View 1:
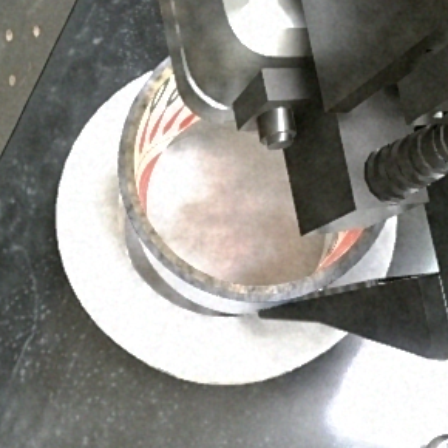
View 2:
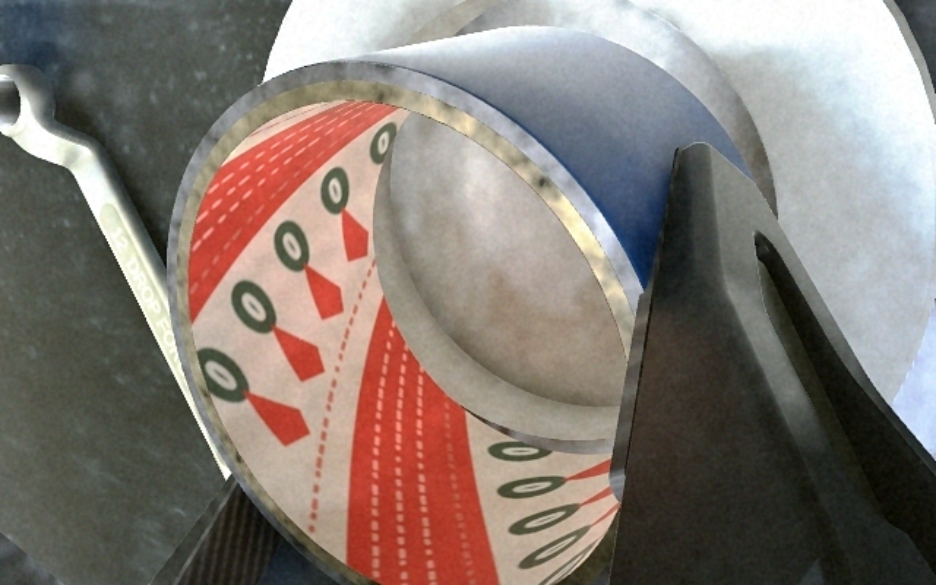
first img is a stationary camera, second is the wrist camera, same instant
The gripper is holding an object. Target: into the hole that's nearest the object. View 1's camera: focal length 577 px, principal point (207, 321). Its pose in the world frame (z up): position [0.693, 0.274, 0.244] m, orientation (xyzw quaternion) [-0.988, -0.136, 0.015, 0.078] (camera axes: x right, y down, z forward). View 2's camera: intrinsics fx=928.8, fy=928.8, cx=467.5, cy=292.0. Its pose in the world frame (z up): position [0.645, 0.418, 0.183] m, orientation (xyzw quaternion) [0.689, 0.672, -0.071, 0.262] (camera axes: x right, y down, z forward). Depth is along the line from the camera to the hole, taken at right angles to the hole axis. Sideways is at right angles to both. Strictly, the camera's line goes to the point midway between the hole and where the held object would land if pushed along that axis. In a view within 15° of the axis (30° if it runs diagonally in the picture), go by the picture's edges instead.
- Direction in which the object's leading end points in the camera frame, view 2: [0.52, -0.32, 0.79]
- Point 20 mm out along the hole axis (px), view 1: (227, 190)
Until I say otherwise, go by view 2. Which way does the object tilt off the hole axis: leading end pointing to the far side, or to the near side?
Near side
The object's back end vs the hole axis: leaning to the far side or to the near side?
Far side
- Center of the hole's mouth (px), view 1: (226, 210)
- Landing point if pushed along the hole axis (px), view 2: (550, 260)
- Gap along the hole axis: 5.4 mm
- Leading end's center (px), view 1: (244, 204)
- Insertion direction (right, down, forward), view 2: [0.45, -0.27, 0.85]
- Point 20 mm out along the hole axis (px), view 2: (491, 251)
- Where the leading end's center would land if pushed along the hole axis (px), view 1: (243, 209)
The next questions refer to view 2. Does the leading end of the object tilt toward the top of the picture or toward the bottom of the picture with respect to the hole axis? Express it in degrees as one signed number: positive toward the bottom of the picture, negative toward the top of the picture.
-1
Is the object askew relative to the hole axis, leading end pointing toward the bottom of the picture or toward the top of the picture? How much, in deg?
1 deg up
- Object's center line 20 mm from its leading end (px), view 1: (249, 189)
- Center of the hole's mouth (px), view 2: (538, 226)
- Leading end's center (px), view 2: (539, 267)
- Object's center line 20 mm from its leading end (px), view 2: (483, 304)
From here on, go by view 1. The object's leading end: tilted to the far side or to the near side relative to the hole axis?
Far side
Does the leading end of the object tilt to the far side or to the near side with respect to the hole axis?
Far side
